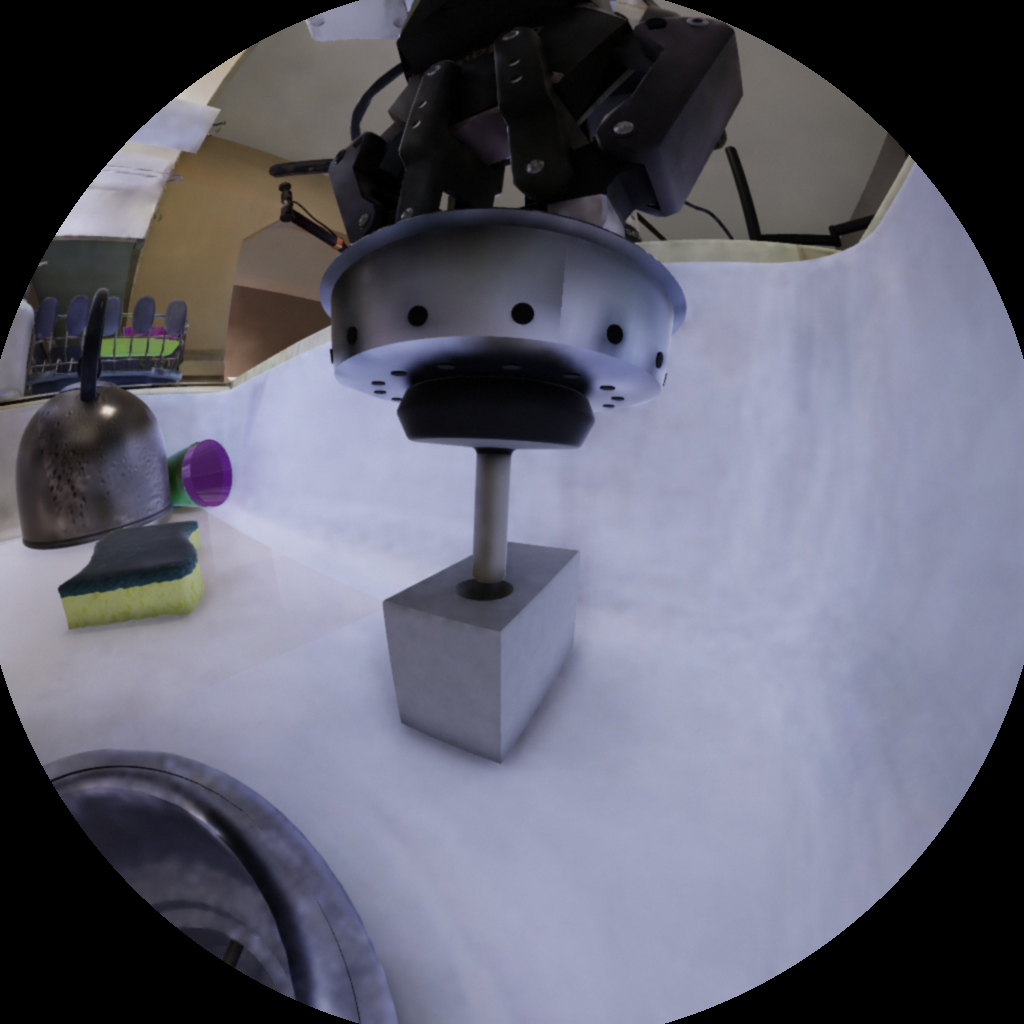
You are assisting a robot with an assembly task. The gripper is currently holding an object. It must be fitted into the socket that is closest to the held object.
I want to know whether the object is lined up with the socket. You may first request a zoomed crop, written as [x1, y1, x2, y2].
[410, 480, 620, 690]
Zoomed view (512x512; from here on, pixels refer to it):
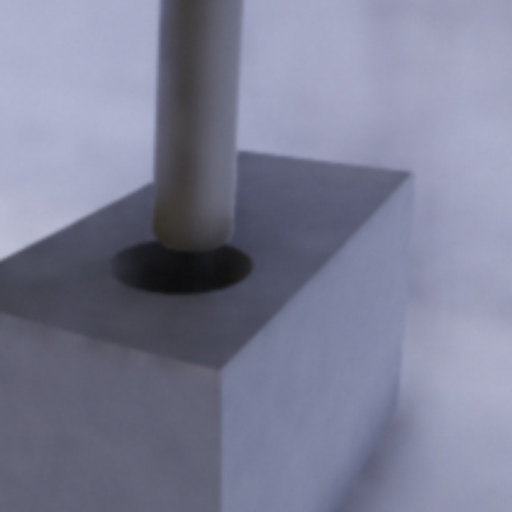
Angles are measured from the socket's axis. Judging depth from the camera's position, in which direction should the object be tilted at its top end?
Toward the camera's position
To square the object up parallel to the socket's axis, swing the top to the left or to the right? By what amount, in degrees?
left, 2°
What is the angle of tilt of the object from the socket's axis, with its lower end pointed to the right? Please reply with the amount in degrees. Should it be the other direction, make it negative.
-2
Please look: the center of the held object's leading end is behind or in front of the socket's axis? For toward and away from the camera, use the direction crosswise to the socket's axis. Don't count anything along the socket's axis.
behind
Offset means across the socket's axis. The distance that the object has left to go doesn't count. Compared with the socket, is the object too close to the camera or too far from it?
Too far
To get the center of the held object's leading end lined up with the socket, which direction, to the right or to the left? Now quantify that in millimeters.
left, 1.1 mm
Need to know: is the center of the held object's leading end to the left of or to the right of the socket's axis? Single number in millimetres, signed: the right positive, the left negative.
1.1
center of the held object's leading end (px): x=191, y=243
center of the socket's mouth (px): x=180, y=264
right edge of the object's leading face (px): x=232, y=244
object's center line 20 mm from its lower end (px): x=200, y=35
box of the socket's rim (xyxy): [108, 239, 252, 294]
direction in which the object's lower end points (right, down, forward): [-0.05, 0.99, 0.14]
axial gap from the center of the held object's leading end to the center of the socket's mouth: 1.5 mm
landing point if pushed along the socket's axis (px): x=192, y=257
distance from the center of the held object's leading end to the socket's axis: 2.1 mm
